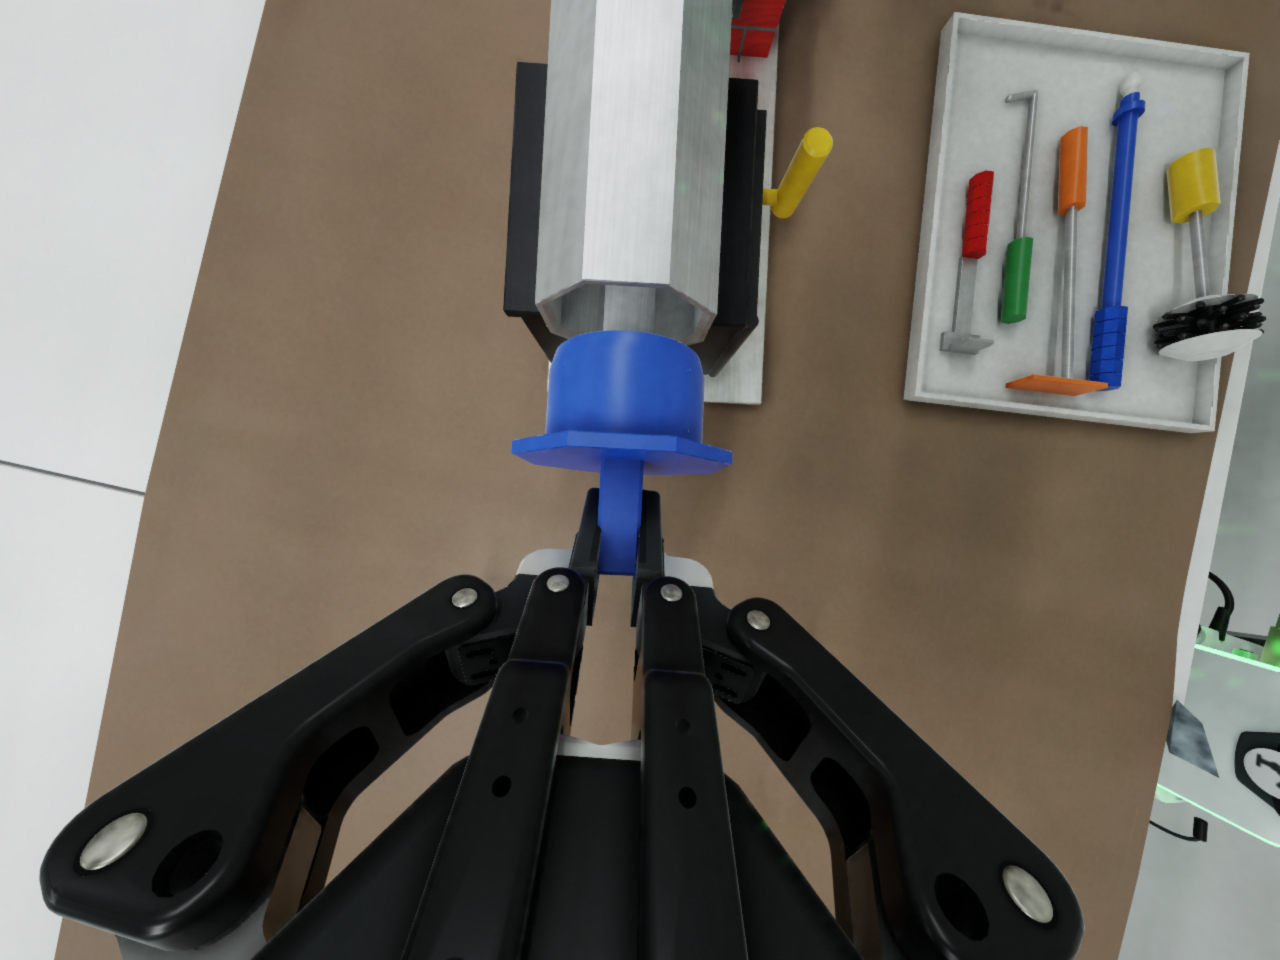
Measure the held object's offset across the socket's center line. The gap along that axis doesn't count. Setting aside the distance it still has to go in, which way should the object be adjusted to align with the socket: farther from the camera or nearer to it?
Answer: Farther
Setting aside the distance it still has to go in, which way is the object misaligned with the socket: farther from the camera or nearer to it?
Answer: Nearer
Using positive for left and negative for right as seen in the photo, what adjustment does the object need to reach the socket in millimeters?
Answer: +1.2 mm
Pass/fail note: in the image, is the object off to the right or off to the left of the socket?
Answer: Off to the right
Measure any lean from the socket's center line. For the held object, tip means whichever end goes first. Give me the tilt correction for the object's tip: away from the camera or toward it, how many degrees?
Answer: Toward the camera, 4°
